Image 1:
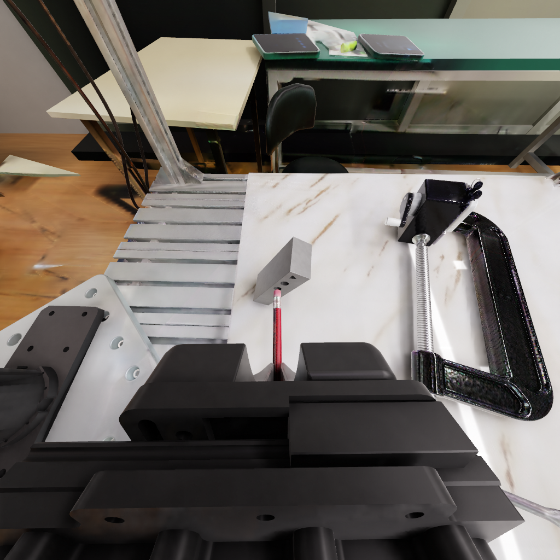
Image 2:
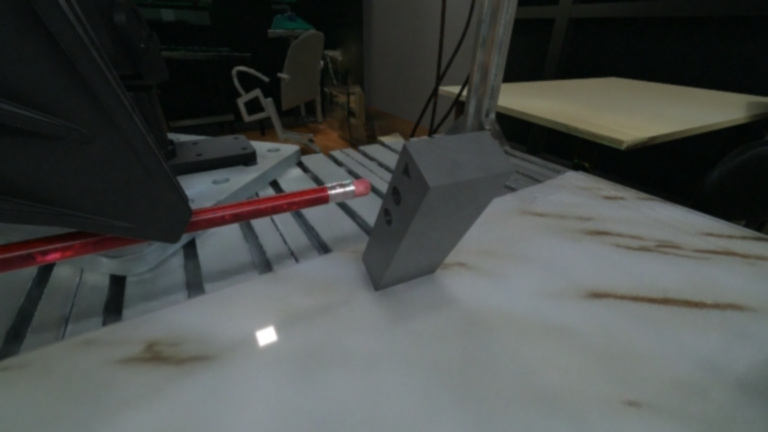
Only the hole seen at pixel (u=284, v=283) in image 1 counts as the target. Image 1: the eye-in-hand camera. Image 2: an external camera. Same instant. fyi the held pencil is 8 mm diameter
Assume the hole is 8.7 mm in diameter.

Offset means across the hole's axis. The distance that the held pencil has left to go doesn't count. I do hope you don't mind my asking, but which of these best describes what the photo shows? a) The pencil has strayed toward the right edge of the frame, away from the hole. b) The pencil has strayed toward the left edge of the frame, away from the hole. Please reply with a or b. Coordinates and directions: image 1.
b
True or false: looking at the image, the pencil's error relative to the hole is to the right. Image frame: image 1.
False
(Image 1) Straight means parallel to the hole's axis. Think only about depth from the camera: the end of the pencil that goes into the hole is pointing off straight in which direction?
Away from the camera
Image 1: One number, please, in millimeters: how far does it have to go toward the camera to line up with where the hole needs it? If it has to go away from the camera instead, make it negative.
-3.7 mm
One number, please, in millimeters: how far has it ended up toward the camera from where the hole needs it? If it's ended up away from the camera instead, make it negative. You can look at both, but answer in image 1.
+3.7 mm
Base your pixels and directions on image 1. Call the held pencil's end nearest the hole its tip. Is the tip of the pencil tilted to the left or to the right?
The tip is tilted to the left.
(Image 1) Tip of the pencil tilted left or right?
Left
